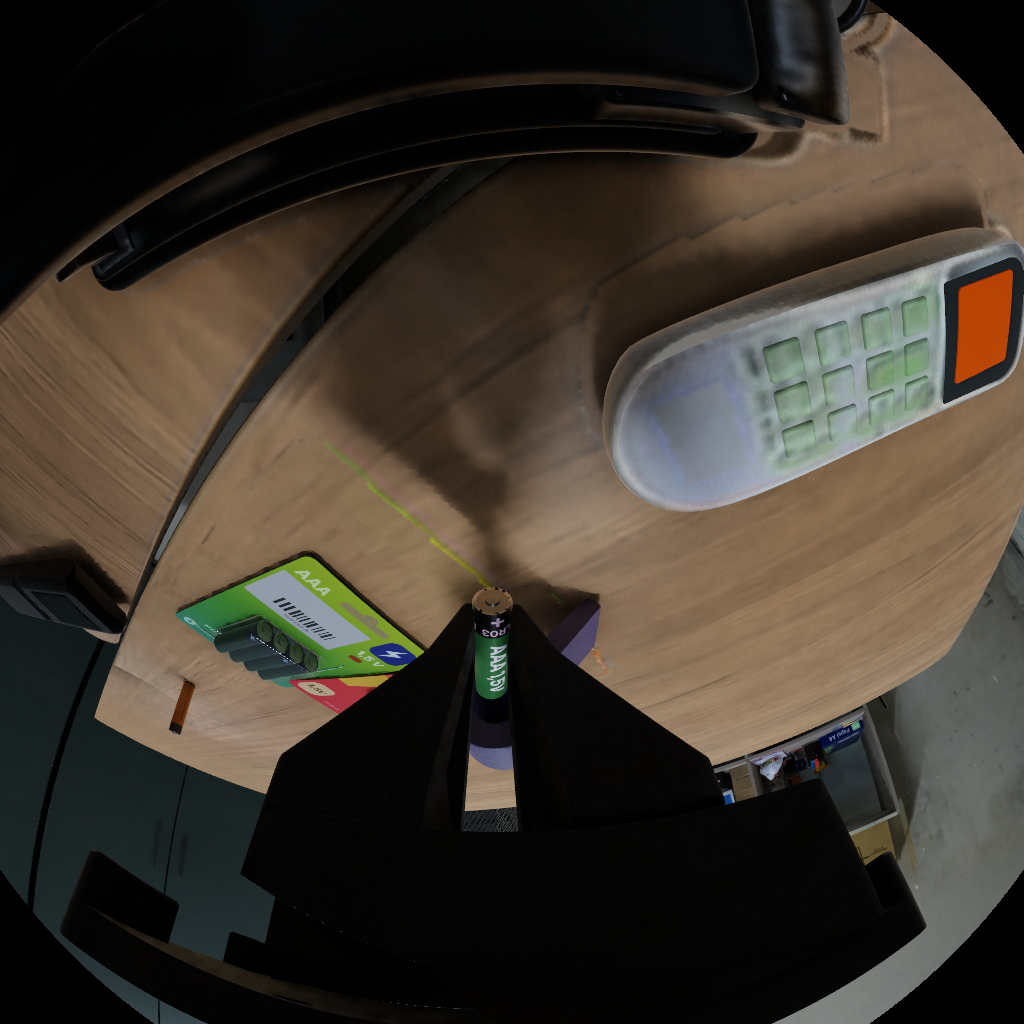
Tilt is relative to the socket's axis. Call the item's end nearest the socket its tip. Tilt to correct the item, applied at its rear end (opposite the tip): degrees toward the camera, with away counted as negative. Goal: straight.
5°
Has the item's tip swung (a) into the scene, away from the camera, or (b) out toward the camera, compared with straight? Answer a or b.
b
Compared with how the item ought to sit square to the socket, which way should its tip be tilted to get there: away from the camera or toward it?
Away from the camera
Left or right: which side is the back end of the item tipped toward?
Right
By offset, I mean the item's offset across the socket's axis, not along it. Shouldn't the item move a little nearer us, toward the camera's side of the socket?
Yes
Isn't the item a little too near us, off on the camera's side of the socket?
No
